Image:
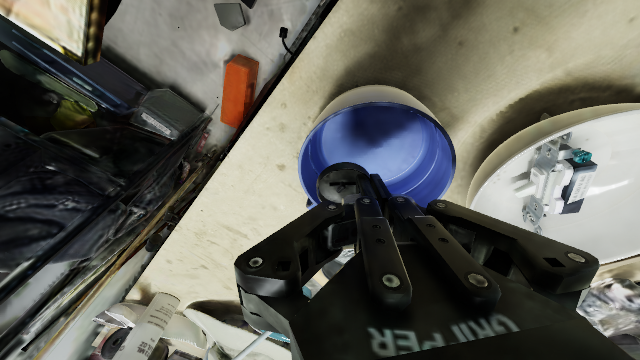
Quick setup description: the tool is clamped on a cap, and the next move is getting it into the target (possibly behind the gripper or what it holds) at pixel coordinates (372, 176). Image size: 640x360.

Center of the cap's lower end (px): [343, 183]
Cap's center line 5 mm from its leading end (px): [344, 188]
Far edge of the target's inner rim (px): [368, 224]
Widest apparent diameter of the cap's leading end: 54 px
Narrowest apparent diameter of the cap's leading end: 41 px
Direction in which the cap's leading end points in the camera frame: [-0.01, -0.64, 0.77]
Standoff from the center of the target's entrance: 5.6 mm
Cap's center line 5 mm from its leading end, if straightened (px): [343, 188]
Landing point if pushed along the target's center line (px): [344, 178]
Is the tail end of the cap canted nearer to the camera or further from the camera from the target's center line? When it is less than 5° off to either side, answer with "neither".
neither
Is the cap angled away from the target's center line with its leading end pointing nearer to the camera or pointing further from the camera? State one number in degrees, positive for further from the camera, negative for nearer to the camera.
-1
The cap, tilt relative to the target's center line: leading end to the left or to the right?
Left
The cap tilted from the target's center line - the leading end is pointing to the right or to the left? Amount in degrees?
Left, 8°
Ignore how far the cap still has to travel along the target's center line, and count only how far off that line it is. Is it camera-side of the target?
No.
